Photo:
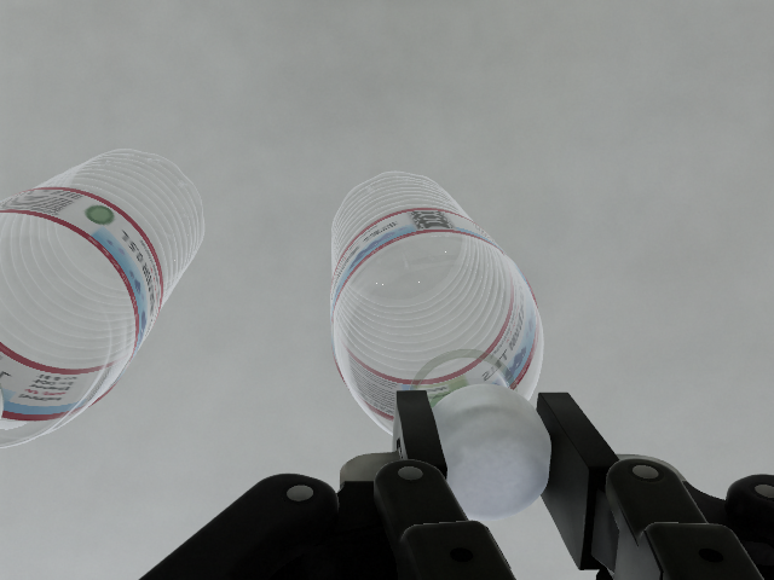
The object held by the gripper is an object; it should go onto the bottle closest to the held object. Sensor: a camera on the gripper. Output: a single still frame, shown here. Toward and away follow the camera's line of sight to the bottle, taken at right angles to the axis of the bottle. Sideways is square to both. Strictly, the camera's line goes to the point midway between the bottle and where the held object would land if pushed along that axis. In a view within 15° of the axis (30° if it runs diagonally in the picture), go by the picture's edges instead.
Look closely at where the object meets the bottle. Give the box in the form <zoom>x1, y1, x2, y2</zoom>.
<zoom>390, 340, 590, 540</zoom>
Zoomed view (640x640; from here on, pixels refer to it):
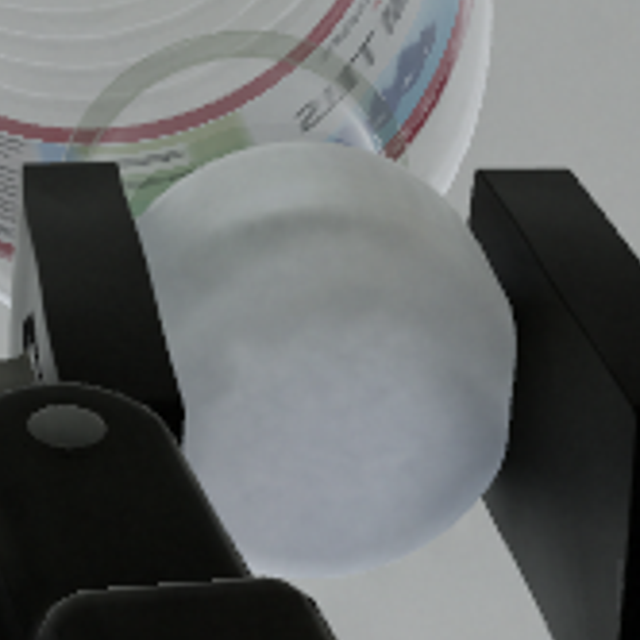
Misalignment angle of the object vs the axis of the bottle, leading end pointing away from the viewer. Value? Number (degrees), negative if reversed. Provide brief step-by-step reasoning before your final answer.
If it were straight, the object would be seen about 32° from end-on
It's seen about 27° from end-on
Its tail end leans 32 - 27 = 5° toward the viewer, so its leading end points away from the viewer
Final answer: 5
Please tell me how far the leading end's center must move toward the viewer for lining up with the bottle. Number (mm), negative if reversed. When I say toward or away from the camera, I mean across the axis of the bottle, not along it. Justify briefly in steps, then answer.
Leading end at (292, 326), bottle at (260, 263)
Gap along the axis ≈ 6.5 mm
Pushed straight on, it lands at (274, 282)
Its miss has a component of 23.1 px away from the viewer
Scale that way ≈ 12.0 px/mm
Offset = 23.1 / 12.0 = 1.9 mm
Final answer: 1.9
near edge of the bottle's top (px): (207, 134)
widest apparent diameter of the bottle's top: 307 px
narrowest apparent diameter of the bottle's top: 266 px
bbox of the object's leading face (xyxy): [94, 138, 490, 507]
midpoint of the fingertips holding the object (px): (283, 286)
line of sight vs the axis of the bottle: 31°
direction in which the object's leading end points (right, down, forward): [-0.05, -0.24, 0.97]
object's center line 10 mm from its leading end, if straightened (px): (323, 402)
